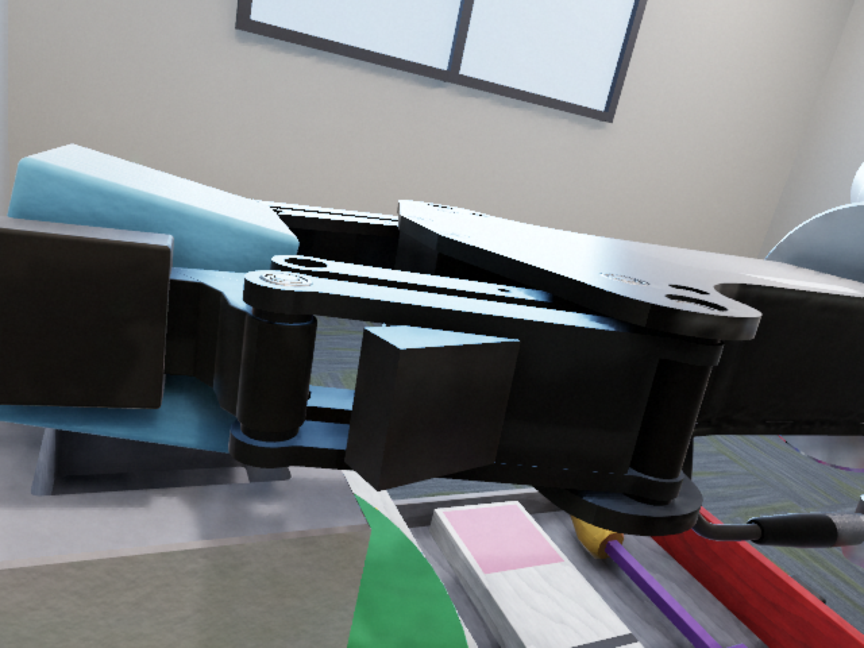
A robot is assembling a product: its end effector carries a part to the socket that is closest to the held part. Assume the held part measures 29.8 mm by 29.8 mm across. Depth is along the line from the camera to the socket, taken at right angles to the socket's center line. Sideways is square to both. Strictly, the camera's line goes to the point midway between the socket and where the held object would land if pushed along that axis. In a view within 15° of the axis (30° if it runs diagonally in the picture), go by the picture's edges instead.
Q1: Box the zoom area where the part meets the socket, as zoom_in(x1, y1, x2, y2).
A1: zoom_in(0, 110, 490, 600)
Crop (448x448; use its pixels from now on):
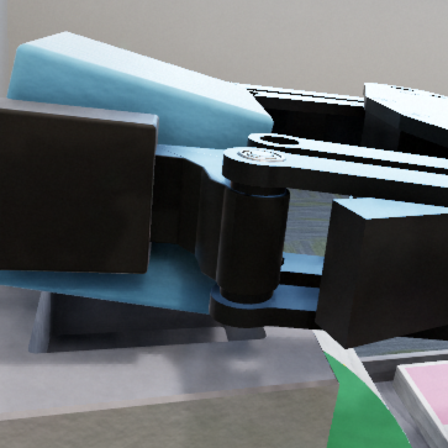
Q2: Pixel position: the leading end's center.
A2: (110, 256)
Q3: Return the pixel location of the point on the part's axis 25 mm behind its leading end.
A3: (151, 102)
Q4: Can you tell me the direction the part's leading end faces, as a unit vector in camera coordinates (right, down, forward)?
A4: [-0.33, 0.92, 0.19]
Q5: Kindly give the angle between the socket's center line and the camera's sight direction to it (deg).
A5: 60°
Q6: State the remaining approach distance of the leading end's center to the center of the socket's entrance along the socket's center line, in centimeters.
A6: 0.57 cm
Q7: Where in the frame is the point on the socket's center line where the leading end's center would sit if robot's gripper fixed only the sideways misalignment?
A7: (155, 258)
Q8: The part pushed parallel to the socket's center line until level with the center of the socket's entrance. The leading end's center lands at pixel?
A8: (108, 289)
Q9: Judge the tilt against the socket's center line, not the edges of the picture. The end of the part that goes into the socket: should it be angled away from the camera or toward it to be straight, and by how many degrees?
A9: Away from the camera, 3°
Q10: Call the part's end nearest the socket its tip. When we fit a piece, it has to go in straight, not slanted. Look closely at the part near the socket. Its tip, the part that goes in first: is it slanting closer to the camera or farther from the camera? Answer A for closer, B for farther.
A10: A
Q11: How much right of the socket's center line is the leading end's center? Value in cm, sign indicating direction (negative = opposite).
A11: -0.64
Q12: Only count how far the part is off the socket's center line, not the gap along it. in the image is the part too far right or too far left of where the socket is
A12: too far left
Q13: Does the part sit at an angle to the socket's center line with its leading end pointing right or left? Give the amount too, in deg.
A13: left, 10°
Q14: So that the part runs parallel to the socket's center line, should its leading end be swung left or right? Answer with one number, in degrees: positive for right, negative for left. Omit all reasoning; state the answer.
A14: 10
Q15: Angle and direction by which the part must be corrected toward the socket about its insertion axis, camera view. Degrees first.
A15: 4° counterclockwise
